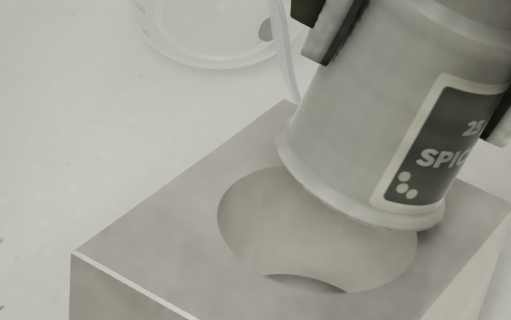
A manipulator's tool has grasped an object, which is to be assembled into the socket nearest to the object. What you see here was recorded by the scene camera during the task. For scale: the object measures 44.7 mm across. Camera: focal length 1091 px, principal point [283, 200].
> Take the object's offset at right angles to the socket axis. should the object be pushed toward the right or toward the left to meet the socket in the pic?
toward the left
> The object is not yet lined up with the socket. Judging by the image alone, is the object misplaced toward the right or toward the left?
Toward the right
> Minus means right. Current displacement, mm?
-7 mm
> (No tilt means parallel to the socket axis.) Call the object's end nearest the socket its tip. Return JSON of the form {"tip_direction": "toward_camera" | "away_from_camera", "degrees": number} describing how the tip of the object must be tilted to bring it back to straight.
{"tip_direction": "away_from_camera", "degrees": 6}
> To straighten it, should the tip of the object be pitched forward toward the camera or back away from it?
The tip should be pitched back away from the camera.
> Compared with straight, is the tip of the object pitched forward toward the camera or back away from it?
The tip is pitched forward toward the camera.
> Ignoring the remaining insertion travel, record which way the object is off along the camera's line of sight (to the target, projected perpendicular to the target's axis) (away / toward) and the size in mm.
Away, 12 mm
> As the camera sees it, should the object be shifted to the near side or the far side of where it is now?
the near side
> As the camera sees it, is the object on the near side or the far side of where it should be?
the far side
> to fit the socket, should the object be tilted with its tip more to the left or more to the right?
right
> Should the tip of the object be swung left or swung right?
It should be swung right.
